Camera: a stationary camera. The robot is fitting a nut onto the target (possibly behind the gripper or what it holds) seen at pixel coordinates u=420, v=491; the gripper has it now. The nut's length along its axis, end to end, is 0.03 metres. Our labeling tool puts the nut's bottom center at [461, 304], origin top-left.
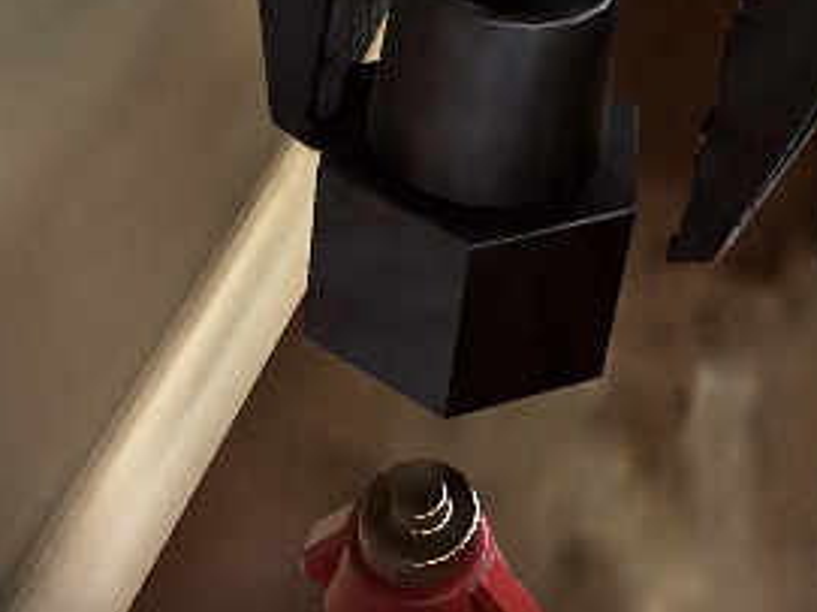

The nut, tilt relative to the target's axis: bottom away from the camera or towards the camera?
towards

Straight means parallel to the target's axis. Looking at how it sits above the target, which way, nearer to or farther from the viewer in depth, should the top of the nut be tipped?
Toward the viewer

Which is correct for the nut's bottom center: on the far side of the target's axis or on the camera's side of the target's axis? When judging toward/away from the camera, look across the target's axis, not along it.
camera's side

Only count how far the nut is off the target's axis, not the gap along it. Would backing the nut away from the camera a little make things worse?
No

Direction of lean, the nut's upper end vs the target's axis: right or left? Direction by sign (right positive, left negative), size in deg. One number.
5.2

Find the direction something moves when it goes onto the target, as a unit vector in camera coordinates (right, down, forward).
[-0.10, 0.70, 0.71]

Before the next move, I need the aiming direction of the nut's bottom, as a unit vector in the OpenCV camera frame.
[-0.18, 0.83, 0.53]

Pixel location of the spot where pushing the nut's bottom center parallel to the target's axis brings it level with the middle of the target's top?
[454, 517]
